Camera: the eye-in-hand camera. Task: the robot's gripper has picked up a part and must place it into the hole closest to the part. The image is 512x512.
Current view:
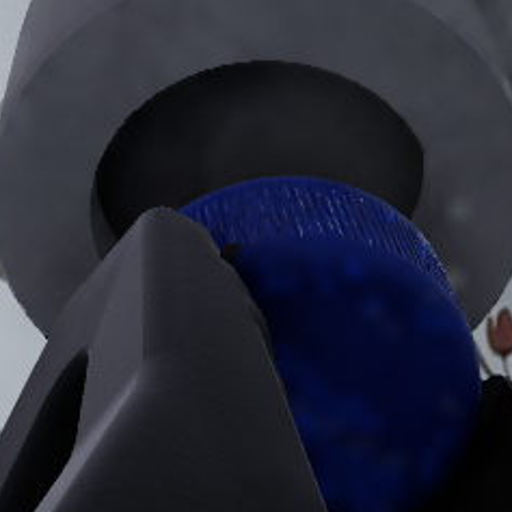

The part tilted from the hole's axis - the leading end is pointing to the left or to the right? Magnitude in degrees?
6° left
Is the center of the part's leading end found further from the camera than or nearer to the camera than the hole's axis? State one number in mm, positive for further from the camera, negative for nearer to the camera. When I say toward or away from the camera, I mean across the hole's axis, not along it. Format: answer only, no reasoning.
3.1
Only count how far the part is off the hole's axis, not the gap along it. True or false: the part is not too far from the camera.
False
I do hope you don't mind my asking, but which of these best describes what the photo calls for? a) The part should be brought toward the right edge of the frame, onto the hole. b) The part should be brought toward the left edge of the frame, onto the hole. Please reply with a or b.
b
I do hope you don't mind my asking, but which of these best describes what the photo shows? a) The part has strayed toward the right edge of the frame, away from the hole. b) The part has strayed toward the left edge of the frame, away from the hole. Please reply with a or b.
a
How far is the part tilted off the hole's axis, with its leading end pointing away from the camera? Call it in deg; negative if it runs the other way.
8
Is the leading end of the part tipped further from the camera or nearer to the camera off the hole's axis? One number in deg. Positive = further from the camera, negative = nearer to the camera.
8
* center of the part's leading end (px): (279, 338)
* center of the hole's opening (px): (263, 216)
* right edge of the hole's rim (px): (435, 203)
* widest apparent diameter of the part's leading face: 354 px
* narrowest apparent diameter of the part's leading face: 305 px
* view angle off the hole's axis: 33°
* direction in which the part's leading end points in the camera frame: [-0.15, -0.40, 0.90]
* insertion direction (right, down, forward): [-0.06, -0.53, 0.85]
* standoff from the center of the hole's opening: 14.8 mm
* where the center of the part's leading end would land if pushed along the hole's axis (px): (271, 242)
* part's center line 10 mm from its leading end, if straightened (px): (285, 414)
